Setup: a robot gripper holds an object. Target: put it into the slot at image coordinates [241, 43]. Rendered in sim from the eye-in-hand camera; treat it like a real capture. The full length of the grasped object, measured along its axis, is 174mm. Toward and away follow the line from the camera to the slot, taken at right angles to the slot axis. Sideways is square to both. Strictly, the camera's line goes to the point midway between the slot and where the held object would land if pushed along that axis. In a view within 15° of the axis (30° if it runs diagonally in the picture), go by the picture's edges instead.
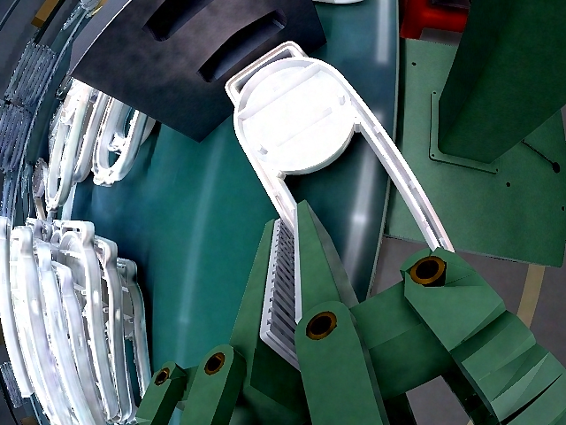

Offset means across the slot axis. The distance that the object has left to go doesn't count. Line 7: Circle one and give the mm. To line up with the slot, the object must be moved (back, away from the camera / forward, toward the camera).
Forward, toward the camera, 15.4 mm

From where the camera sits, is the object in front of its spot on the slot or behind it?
behind

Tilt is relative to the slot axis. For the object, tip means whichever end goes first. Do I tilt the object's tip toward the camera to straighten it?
No.

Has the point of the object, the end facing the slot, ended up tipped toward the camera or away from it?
Toward the camera

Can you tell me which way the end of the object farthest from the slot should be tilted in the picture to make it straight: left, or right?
Right

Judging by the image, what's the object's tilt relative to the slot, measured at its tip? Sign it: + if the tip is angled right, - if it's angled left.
5.8°

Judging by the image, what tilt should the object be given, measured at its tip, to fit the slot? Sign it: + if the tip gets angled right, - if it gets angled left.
-5.8°
